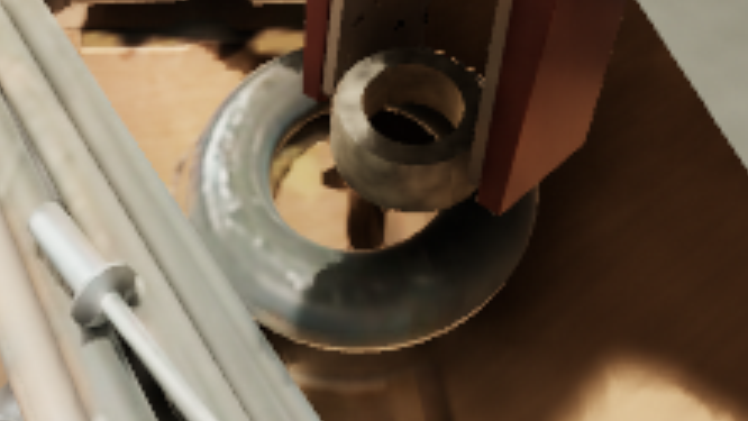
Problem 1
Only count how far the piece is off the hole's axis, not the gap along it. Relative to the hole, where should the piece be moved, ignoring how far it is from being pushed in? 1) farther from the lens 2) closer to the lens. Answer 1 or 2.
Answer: 1
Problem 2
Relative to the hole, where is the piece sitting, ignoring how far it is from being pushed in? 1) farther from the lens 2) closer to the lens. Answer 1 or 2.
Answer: 2
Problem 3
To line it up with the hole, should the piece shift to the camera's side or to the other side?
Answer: the other side
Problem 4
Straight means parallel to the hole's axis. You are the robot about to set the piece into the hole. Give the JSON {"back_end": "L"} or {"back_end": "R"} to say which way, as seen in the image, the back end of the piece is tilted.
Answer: {"back_end": "R"}
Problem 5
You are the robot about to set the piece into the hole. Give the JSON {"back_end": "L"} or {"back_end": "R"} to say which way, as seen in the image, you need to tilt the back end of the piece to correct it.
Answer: {"back_end": "L"}
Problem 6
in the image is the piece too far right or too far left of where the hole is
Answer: too far right
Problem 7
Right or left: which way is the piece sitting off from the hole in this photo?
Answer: right
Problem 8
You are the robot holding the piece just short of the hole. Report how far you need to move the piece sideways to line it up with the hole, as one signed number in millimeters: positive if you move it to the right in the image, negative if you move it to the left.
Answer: -8 mm
